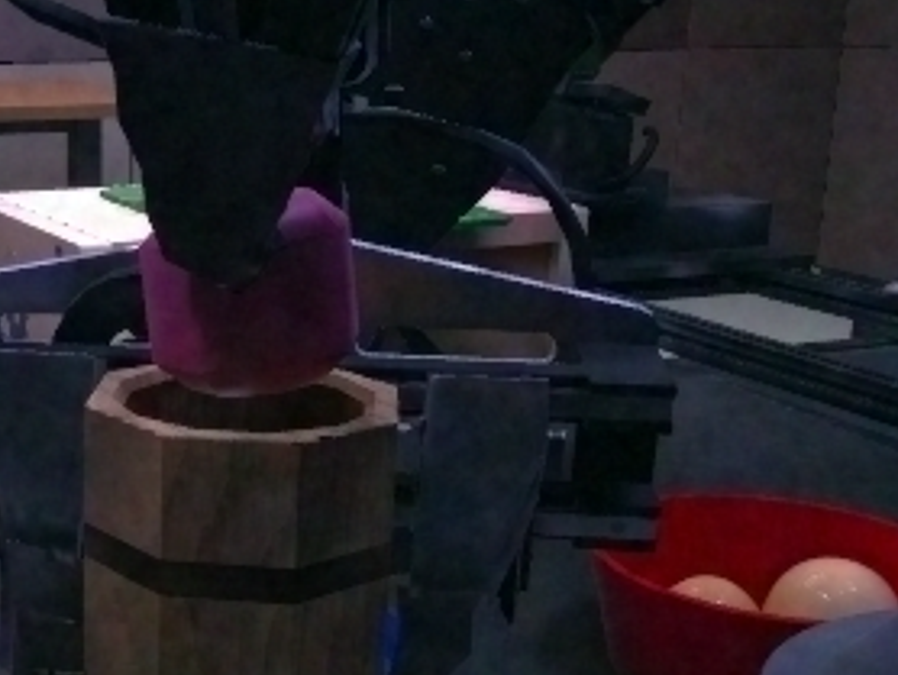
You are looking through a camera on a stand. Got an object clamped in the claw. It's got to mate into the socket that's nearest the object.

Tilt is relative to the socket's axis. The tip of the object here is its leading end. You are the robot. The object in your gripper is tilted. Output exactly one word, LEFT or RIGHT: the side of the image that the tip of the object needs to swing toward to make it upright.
LEFT
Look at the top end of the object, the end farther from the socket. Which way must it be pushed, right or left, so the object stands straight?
Right
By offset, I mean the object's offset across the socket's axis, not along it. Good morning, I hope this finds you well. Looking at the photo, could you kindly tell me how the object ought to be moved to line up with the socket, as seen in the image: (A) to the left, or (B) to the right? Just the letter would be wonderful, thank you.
A
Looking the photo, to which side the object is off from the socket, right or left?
Right
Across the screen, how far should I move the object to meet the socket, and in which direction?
1.9 mm to the left
